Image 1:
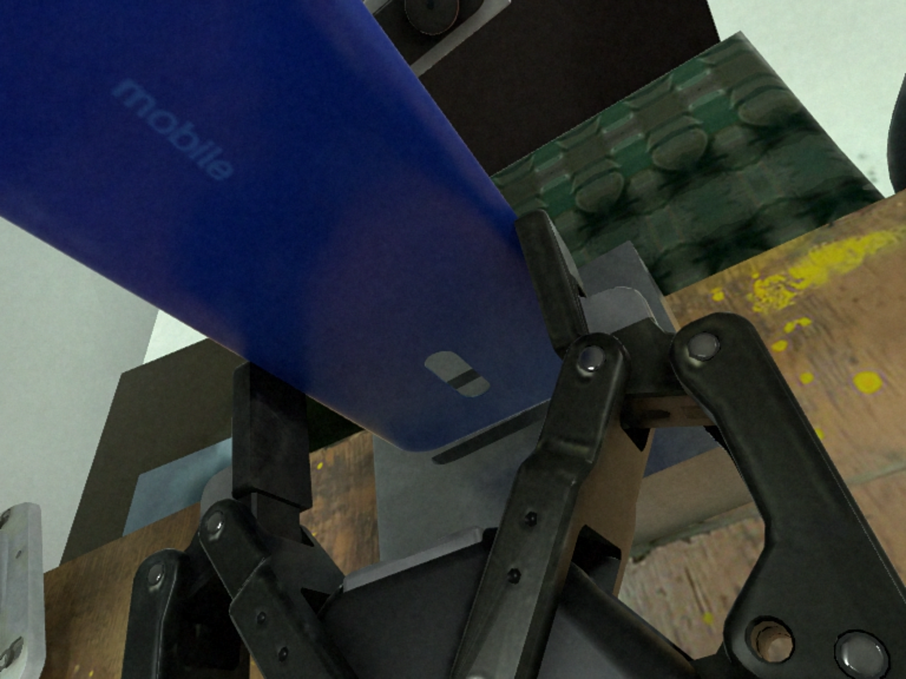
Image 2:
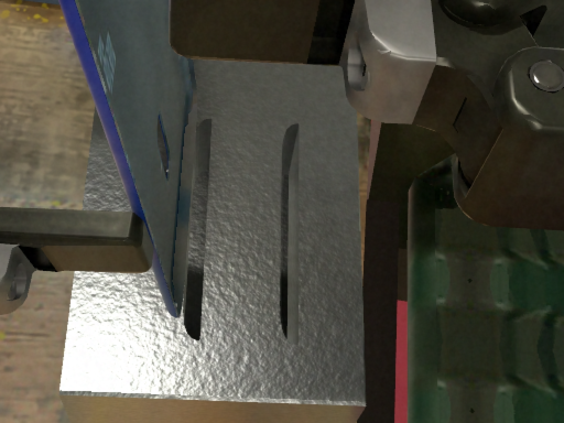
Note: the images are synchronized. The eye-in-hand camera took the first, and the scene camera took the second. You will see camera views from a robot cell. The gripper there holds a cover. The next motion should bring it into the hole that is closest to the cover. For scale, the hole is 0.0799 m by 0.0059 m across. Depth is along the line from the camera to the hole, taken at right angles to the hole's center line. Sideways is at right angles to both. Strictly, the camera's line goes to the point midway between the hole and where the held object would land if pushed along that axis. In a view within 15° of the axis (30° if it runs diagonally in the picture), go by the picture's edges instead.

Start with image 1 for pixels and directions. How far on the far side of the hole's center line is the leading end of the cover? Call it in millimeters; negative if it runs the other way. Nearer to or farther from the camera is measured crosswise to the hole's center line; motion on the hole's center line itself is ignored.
-4
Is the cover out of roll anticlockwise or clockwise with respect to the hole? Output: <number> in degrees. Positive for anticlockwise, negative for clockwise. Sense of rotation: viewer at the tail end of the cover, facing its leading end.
-1
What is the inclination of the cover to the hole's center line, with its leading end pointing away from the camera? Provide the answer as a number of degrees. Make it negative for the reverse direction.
6
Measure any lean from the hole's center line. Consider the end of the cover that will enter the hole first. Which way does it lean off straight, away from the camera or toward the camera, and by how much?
Away from the camera, 6°
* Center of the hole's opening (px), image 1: [525, 419]
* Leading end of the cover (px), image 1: [510, 413]
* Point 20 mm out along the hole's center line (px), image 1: [496, 393]
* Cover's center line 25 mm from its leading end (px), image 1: [474, 382]
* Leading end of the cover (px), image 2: [183, 204]
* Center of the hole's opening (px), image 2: [197, 222]
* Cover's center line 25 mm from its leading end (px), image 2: [174, 166]
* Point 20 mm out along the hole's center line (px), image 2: [198, 192]
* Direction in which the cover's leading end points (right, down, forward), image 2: [0.00, 0.42, 0.91]
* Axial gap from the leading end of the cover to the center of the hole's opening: 13 mm
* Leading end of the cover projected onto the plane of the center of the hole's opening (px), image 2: [183, 222]
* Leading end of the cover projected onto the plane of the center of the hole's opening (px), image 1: [529, 429]
